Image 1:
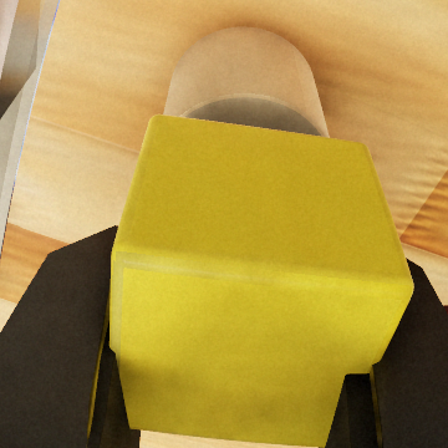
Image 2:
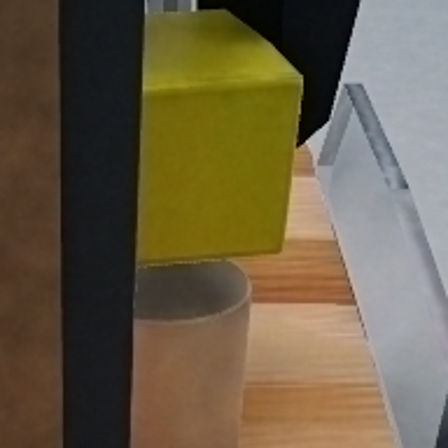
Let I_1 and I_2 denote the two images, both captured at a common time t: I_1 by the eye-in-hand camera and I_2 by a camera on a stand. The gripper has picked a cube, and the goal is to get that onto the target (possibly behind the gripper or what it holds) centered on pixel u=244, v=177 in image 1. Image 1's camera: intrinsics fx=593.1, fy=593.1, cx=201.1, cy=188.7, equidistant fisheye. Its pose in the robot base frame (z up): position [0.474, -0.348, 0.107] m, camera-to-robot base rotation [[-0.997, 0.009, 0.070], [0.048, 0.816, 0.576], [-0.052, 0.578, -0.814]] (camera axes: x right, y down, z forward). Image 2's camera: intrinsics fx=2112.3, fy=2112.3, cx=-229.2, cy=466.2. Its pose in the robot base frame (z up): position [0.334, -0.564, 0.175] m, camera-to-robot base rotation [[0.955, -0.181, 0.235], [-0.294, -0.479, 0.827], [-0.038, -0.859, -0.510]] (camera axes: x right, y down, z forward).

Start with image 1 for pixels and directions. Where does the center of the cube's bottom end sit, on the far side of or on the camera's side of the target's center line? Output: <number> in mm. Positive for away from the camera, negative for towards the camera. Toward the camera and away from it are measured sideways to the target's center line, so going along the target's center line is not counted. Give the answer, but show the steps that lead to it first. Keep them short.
Image 1: leading end at (244, 215), target at (244, 177)
Image 2: leading end at (161, 223), target at (157, 280)
Let g be the gap along the axis, d the offset away from image 1's camera, and s the offset to the right in image 1
s ≈ 0.0 mm
In image 1 it looks 5.4 mm out along the axis: 0.56 g + 0.83 d = 5.4
In image 2 it looks 8.6 mm out along the axis: 0.9 g + 0.38 d - 0.2 s = 8.6
Solving: g = 9.5 mm, d = 0.1 mm
=> 0.1
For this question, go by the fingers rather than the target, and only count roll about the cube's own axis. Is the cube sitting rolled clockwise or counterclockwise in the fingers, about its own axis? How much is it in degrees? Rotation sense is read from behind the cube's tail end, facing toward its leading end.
clockwise, 8 deg
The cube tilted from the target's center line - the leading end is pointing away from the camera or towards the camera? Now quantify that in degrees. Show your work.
Leading end at (244, 215)
20 mm back along its center line: (243, 316)
If it were straight, that would be at (244, 319)
The difference has a component of 2.7 px towards the camera
At about 5.7 px/mm, that's 2.7 / 5.7 = 0.5 mm
Its tail end leans asin(0.5 / 20) = 1° that way, so its leading end points away from the camera
=> away, 1 deg
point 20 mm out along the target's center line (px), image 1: (244, 264)
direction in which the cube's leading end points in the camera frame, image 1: [0.06, -0.56, 0.83]
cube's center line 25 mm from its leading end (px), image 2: (173, 69)
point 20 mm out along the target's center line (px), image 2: (165, 160)
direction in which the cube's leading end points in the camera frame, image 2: [0.03, 0.85, 0.53]
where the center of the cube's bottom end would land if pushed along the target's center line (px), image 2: (157, 279)
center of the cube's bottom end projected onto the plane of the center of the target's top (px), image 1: (243, 177)
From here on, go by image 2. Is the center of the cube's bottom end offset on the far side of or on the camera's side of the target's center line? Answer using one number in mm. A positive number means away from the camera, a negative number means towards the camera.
0.0
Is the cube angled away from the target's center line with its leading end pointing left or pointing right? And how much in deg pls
left, 1 deg
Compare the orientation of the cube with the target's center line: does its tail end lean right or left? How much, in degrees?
right, 1 deg
